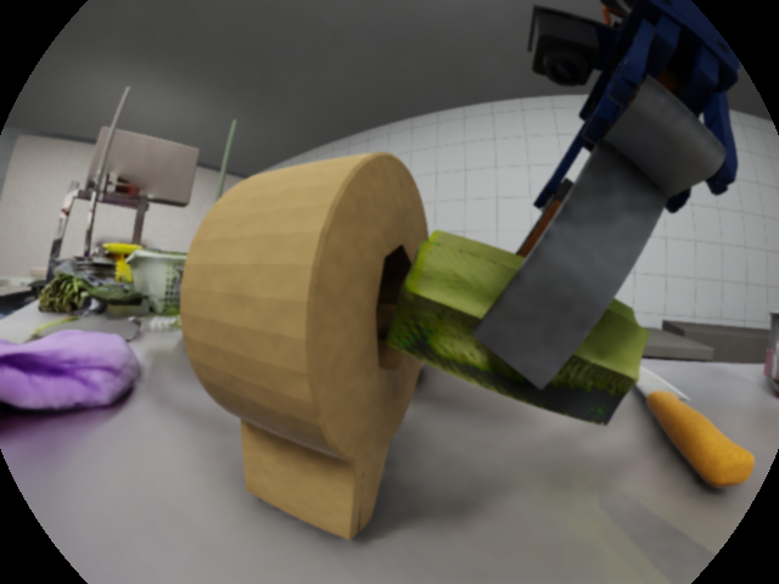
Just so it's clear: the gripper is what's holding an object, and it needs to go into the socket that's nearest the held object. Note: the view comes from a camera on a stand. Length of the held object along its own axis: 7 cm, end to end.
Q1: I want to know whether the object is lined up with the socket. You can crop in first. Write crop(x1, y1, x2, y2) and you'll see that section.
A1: crop(320, 80, 710, 470)
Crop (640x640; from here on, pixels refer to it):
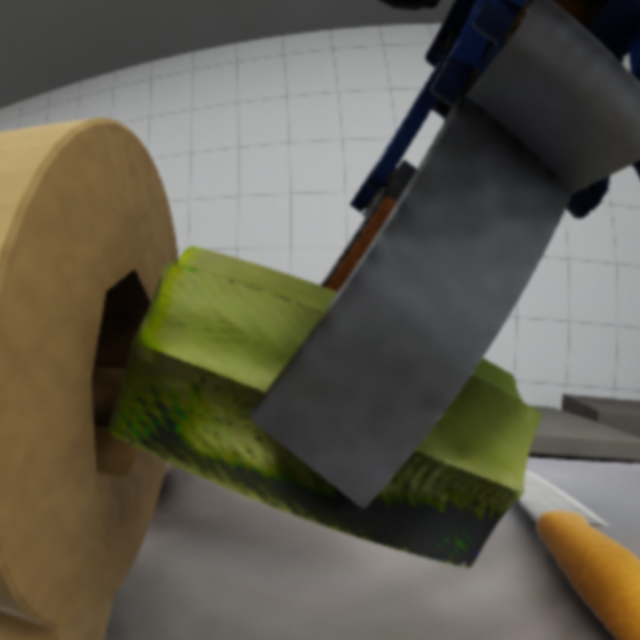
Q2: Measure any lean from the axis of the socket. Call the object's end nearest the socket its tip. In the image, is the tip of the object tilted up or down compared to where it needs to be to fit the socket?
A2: up
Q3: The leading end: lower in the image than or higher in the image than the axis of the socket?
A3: higher
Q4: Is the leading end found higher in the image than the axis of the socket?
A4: yes
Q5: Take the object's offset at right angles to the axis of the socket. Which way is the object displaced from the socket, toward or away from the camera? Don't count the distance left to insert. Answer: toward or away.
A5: toward
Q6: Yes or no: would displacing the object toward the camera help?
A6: No
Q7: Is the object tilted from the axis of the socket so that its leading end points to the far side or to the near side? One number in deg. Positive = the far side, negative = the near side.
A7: -5.5
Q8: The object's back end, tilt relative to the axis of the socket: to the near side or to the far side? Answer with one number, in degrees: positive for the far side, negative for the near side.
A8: +5.5
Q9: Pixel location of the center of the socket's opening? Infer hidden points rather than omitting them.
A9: (129, 378)
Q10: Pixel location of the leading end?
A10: (151, 344)
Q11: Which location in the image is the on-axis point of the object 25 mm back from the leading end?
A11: (279, 393)
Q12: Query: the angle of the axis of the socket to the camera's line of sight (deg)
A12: 72.3
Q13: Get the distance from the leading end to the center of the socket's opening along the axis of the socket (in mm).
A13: 5.6
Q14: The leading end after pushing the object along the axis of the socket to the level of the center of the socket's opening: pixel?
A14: (123, 343)
